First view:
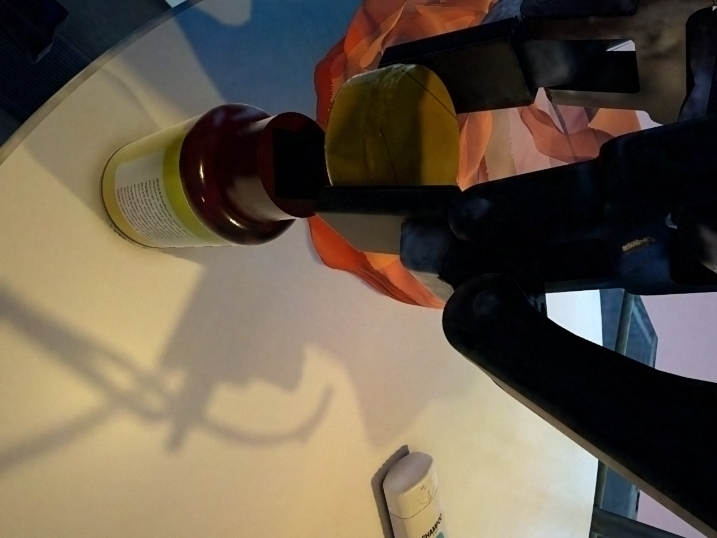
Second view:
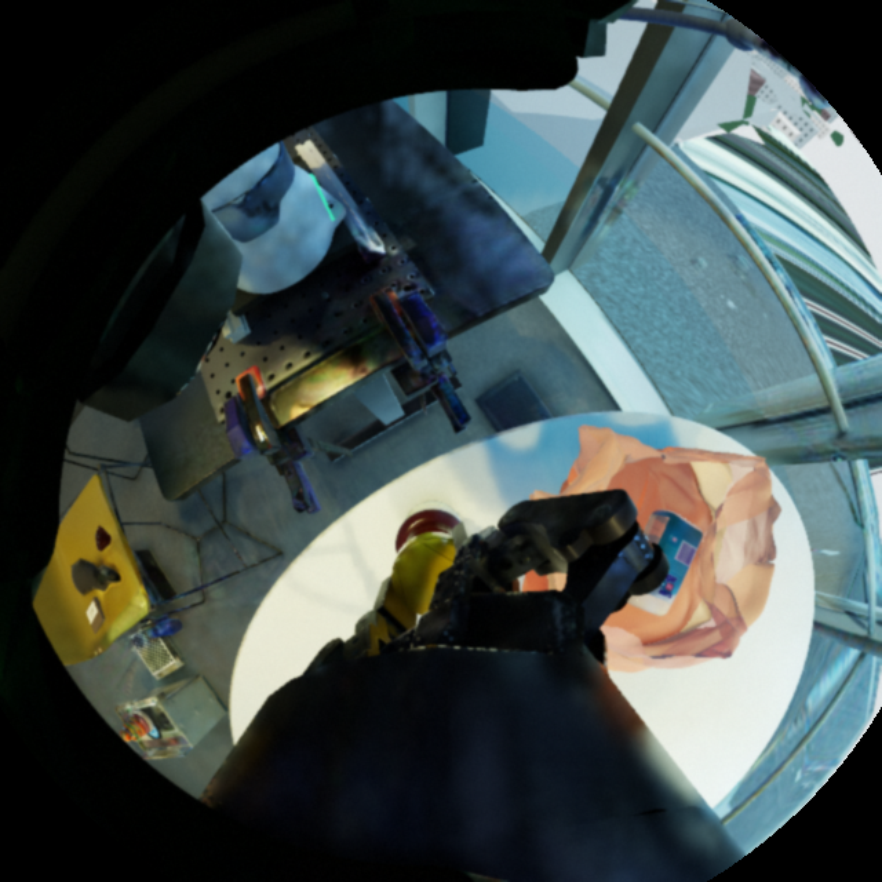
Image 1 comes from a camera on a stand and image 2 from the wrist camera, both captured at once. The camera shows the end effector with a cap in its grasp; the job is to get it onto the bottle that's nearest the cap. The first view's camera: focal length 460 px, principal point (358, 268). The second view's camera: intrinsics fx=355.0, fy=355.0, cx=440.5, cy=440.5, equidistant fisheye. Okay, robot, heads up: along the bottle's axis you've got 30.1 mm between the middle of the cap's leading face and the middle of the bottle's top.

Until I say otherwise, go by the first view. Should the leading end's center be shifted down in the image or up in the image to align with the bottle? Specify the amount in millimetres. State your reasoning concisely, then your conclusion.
Leading end at (374, 151), bottle at (300, 165)
Gap along the axis ≈ 30.1 mm
Pushed straight on, it lands at (301, 166)
Its miss has a component of 0.8 px down in the image
Scale that way ≈ 3.26 px/mm
Offset = 0.8 / 3.26 = 0.2 mm
Final answer: Up, 0.2 mm

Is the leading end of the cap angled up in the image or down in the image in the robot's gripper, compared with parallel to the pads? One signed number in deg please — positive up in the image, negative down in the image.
-1

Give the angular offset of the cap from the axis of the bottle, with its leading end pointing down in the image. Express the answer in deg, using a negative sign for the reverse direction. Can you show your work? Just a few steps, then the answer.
Leading end at (374, 151)
10 mm back along its center line: (405, 149)
If it were straight, that would be at (404, 145)
The difference has a component of 3.8 px down in the image
At about 3.98 px/mm, that's 3.8 / 3.98 = 1.0 mm
Its rear end leans asin(1.0 / 10) = 6° that way, so its leading end points up in the image
Final answer: -6
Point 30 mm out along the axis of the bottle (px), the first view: (373, 151)
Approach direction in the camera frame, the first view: [-0.74, -0.02, 0.67]
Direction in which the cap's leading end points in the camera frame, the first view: [-0.78, -0.10, 0.62]
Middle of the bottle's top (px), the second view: (433, 555)
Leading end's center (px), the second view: (434, 569)
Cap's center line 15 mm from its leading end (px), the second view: (435, 580)
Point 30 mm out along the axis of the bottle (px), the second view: (433, 568)
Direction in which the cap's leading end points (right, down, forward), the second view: [-0.05, -0.01, 1.00]
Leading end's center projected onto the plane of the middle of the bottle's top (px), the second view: (433, 555)

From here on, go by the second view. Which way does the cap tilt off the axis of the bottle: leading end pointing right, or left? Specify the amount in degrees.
Left, 2°

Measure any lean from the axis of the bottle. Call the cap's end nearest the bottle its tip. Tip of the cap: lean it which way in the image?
Right

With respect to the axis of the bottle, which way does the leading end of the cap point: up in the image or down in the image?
Up
